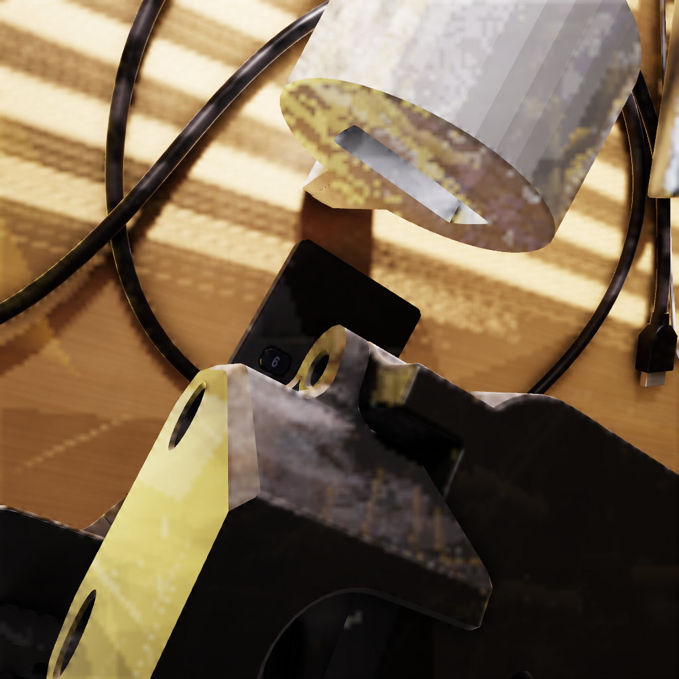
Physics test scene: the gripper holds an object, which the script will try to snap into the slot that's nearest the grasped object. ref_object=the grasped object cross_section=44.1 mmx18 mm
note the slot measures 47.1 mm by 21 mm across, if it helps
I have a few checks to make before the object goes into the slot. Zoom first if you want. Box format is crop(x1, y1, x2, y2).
crop(210, 30, 560, 380)
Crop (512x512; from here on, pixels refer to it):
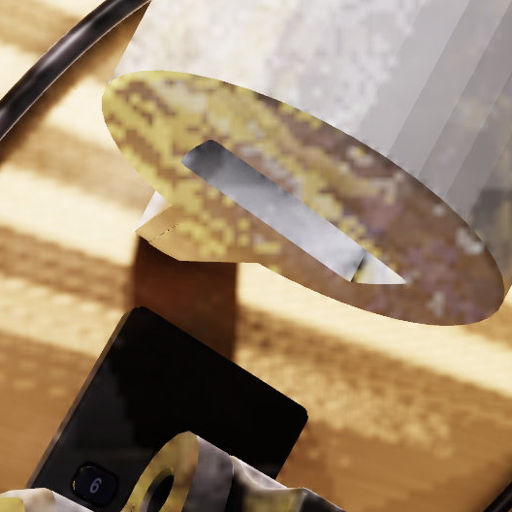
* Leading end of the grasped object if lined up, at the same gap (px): [223, 351]
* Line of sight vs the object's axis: 79°

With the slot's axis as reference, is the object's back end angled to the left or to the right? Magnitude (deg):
1° left

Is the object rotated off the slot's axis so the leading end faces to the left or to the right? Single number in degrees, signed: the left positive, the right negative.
-1
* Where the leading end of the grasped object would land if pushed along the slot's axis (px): [278, 243]
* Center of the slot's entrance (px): [292, 220]

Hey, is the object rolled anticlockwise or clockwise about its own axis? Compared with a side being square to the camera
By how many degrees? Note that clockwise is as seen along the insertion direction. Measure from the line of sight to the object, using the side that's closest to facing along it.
15° clockwise
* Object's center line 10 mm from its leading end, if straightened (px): [194, 401]

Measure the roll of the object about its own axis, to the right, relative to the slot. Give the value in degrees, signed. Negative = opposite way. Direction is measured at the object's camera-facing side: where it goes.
-6
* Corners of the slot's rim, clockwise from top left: [173, 158], [214, 137], [412, 283], [353, 285]

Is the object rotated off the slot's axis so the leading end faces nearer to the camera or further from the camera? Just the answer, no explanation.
Further

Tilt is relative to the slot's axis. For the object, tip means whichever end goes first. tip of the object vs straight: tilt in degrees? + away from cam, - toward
+4°

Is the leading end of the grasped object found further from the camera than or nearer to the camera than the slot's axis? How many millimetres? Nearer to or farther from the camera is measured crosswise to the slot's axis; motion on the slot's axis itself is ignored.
17.2 mm further

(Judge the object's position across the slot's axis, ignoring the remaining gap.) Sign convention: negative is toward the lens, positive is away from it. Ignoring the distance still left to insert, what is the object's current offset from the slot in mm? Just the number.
17.2
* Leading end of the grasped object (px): [216, 359]
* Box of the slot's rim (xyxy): [173, 137, 412, 285]
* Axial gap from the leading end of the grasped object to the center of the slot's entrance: 28.3 mm
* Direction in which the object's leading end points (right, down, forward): [0.48, -0.87, 0.07]
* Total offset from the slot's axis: 17.2 mm
